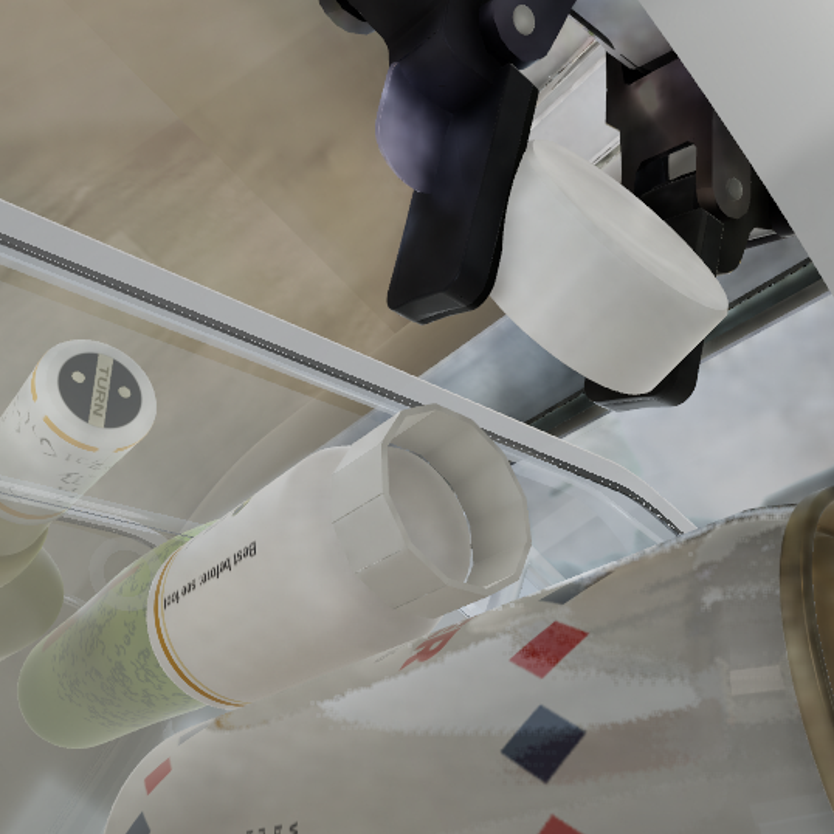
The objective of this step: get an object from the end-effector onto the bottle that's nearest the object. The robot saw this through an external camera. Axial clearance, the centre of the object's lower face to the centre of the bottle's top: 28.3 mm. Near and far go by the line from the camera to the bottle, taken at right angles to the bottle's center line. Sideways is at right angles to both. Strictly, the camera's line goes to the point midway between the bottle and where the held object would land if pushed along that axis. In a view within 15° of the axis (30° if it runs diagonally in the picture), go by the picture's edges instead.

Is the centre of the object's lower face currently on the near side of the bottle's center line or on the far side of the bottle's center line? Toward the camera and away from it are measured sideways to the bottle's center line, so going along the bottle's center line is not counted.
far side
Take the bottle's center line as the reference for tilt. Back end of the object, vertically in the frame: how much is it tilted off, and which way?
15°, up
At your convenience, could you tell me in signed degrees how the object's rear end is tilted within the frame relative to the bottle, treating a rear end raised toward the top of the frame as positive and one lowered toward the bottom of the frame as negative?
+15°
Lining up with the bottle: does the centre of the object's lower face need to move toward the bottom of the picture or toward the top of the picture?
down
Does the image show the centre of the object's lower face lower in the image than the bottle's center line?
no
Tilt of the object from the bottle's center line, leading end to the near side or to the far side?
near side
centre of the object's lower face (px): (558, 304)
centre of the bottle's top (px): (461, 495)
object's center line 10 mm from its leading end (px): (596, 261)
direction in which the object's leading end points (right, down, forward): [-0.55, 0.64, 0.53]
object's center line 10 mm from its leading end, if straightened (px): (603, 274)
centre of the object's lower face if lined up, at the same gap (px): (580, 432)
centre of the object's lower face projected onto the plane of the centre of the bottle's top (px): (451, 377)
